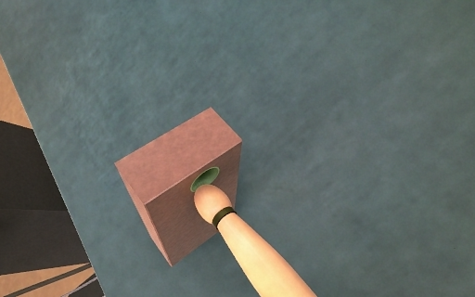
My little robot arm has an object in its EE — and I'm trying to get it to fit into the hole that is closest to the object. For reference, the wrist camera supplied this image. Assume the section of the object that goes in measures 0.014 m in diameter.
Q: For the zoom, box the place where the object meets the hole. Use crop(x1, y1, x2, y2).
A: crop(120, 150, 260, 290)
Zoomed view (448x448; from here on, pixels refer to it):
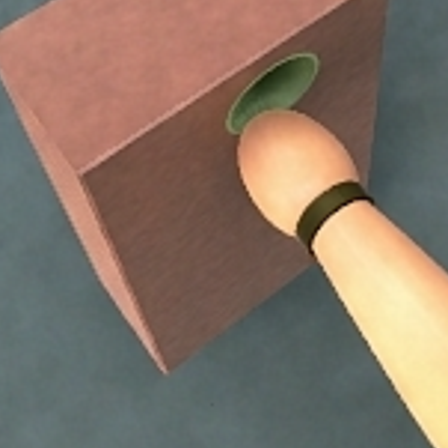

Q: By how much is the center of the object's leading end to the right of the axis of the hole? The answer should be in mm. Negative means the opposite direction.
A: -4

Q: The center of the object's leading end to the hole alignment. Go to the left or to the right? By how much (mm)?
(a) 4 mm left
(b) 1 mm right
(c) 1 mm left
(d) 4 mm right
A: d

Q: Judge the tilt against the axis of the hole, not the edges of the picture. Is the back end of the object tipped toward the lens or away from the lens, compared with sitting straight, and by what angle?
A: Toward the lens, 10°

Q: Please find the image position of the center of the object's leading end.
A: (256, 122)

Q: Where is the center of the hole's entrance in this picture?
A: (273, 94)

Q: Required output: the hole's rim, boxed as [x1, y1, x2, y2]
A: [230, 56, 315, 131]

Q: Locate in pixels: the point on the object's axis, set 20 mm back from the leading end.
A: (338, 222)

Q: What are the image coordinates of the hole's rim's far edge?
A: (285, 109)

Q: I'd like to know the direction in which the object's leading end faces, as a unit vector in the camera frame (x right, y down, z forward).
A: [-0.60, -0.59, 0.54]

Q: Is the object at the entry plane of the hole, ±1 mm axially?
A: yes

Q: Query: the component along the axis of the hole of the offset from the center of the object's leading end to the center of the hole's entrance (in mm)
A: 1

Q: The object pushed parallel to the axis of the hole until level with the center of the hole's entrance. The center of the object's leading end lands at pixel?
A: (253, 119)

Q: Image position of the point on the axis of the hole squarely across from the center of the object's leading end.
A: (276, 97)

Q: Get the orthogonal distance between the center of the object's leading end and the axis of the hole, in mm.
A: 5
